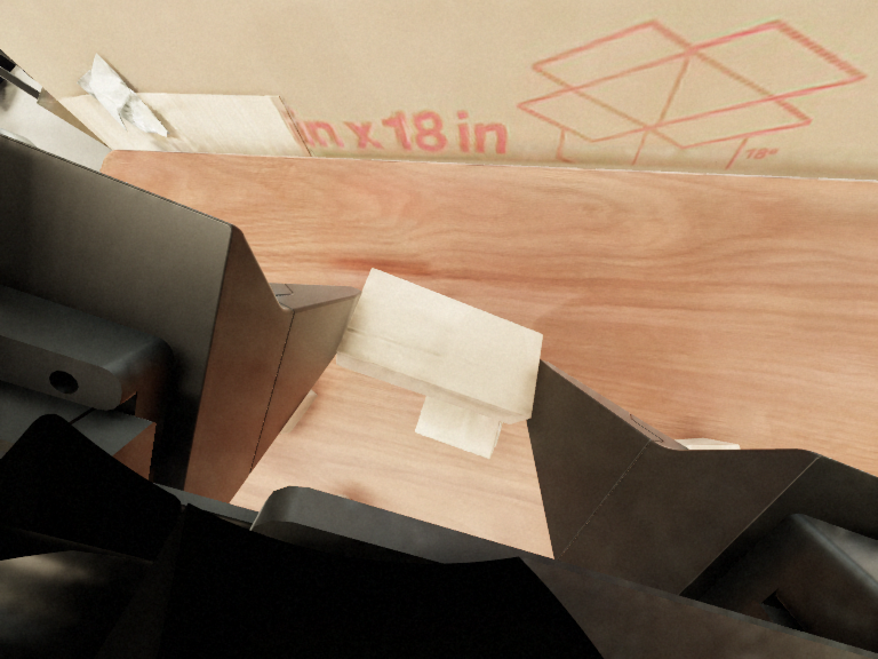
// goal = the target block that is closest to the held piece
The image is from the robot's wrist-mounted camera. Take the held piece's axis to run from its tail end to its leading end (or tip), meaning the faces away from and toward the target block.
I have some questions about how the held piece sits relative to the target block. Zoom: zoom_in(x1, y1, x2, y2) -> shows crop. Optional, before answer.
zoom_in(300, 220, 580, 500)
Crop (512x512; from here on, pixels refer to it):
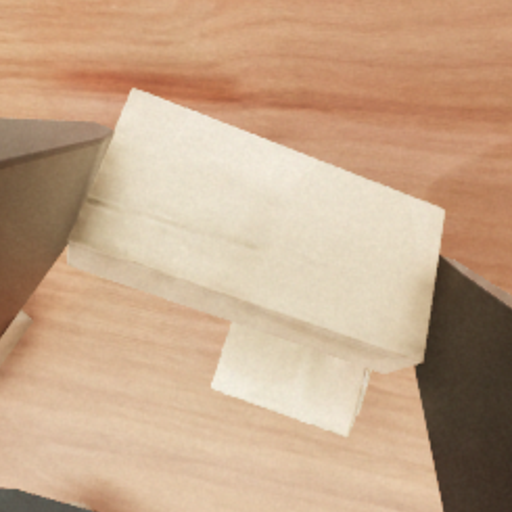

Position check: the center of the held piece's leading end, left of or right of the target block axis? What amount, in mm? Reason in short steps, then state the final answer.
Leading end at [252, 248], target block at [297, 342]
Gap along the axis ≈ 16.8 mm
Pushed straight on, it lands at [269, 257]
Its miss has a component of 26.8 px left
Scale that way ≈ 4.74 px/mm
Offset = 26.8 / 4.74 = 5.7 mm
So: 5.7 mm left

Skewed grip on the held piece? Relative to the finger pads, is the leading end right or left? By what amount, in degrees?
0 degrees

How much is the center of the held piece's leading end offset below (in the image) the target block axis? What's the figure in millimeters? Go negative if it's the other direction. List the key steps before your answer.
Leading end at [252, 248], target block at [297, 342]
Gap along the axis ≈ 16.8 mm
Pushed straight on, it lands at [269, 257]
Its miss has a component of 85.3 px up in the image
Scale that way ≈ 4.86 px/mm
Offset = 85.3 / 4.86 = 17.6 mm
So: -17.6

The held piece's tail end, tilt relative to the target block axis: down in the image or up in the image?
Up

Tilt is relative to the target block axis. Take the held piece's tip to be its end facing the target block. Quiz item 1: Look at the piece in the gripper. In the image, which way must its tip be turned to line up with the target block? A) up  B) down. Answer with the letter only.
A

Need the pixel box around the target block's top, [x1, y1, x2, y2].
[208, 252, 388, 439]

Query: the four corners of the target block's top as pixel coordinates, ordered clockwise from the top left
[248, 252], [388, 292], [350, 439], [208, 391]

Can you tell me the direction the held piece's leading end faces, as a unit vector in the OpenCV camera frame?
[-0.28, 0.36, 0.89]

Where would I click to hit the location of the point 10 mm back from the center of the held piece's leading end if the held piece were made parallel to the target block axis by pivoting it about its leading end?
[240, 242]
